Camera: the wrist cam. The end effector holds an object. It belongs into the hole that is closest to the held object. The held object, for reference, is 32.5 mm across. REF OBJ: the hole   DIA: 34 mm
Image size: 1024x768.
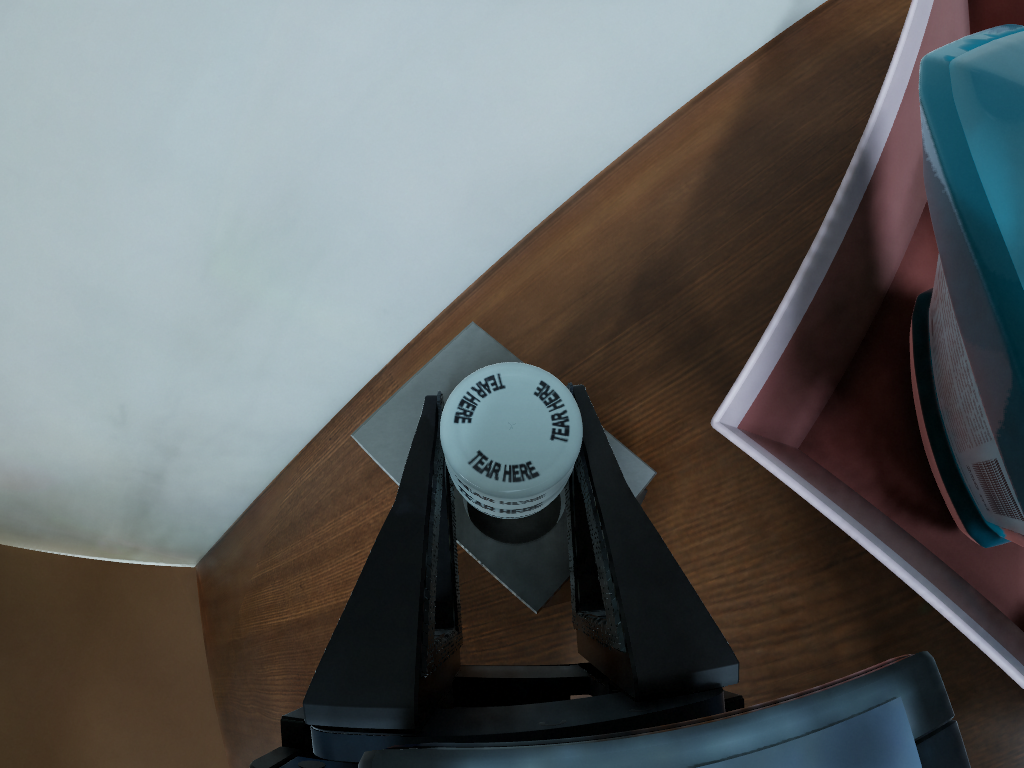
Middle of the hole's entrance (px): (514, 491)
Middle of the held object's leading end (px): (509, 462)
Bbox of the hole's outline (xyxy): [462, 442, 567, 543]
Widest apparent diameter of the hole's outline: 105 px
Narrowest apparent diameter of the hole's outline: 101 px
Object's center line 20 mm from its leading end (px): (510, 441)
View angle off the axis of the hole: 11.6°
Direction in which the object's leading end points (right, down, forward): [-0.02, 0.39, 0.92]
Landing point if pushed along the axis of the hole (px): (509, 483)
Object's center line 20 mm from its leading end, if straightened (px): (509, 440)

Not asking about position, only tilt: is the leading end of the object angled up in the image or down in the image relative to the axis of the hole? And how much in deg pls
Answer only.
1.0° up

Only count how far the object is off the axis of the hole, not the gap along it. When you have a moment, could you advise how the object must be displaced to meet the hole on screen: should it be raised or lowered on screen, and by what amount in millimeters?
Lowered, 2.9 mm

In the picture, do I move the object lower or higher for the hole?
Move it lower in the picture.

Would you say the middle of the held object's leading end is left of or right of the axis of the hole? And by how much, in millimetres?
1.9 mm left

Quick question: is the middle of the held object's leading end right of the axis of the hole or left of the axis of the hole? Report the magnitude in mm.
1.9 mm left
